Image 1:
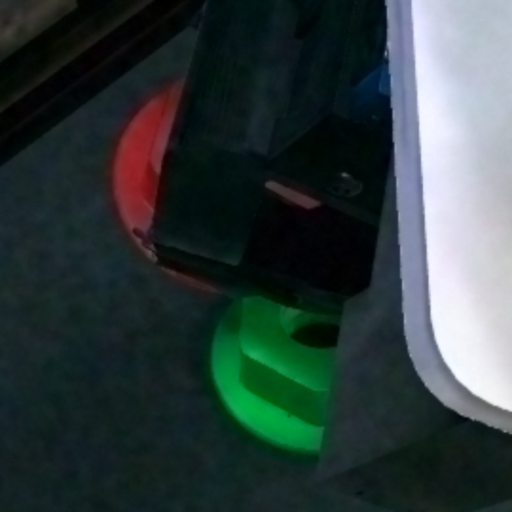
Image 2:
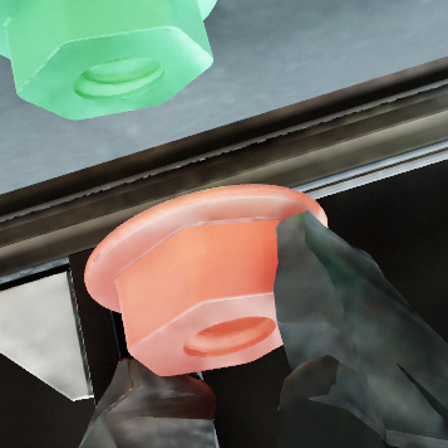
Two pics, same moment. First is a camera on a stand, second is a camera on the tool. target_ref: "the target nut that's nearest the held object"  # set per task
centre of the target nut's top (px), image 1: (320, 312)
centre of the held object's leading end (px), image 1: (233, 185)
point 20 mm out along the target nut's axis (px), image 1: (319, 230)
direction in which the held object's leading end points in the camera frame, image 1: [-0.03, 0.47, 0.88]
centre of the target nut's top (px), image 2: (119, 80)
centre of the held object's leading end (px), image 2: (208, 250)
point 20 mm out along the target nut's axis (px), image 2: (152, 221)
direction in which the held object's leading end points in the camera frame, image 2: [-0.26, -0.77, 0.58]
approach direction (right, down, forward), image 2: [-0.27, -0.90, 0.35]
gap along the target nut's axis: 23.1 mm
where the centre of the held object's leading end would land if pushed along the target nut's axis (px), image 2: (170, 102)
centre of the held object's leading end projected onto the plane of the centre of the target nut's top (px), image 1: (240, 281)
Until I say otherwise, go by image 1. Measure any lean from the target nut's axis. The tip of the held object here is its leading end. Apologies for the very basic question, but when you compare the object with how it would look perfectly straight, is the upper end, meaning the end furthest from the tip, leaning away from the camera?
No
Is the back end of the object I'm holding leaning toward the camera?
Yes.
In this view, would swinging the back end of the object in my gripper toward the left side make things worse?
No
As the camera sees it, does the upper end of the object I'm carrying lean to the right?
Yes
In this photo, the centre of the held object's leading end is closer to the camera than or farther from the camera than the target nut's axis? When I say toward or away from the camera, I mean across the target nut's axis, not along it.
farther
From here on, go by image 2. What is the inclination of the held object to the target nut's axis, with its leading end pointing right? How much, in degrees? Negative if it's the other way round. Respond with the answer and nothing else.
1
